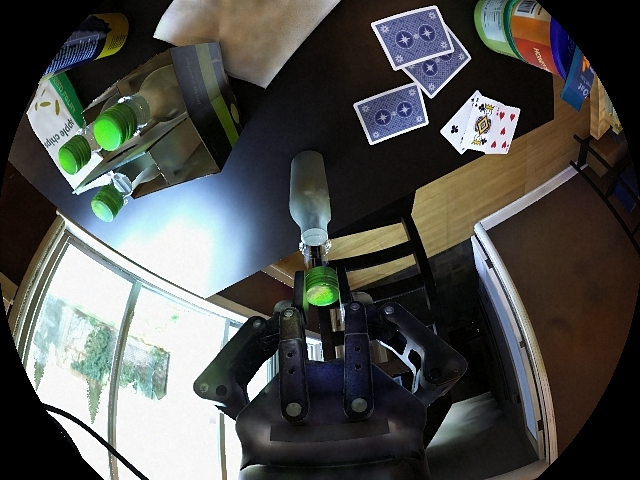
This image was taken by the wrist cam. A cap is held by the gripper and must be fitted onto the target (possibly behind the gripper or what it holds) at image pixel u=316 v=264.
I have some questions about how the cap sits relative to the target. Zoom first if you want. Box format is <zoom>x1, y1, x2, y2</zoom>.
<zoom>270, 220, 380, 330</zoom>
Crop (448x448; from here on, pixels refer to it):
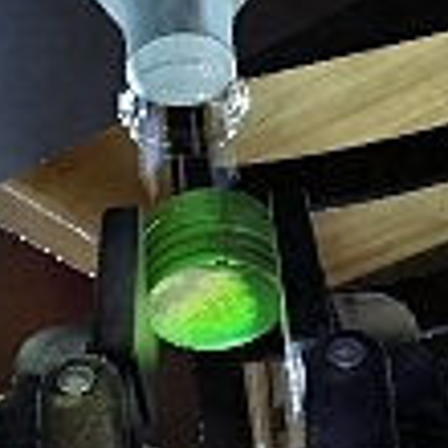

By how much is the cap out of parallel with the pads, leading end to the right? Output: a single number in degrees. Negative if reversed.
-1
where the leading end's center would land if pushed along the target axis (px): [199, 144]
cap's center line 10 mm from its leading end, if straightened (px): [212, 283]
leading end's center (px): [207, 235]
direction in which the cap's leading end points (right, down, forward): [-0.07, -0.62, 0.78]

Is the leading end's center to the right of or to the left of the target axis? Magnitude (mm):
2.5 mm right
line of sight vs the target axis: 56 degrees

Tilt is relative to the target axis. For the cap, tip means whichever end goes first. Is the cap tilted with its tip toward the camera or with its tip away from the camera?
It's tilted 11° with its tip away from the camera.

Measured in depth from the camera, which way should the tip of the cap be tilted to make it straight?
Toward the camera

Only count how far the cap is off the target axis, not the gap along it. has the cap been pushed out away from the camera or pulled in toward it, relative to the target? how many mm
pulled in toward the camera, 12.4 mm

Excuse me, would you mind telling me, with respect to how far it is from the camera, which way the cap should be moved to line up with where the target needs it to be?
Farther from the camera
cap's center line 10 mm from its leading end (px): [212, 277]
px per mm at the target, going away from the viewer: 2.7
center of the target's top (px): [190, 180]
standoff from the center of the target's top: 21.1 mm
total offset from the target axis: 12.7 mm
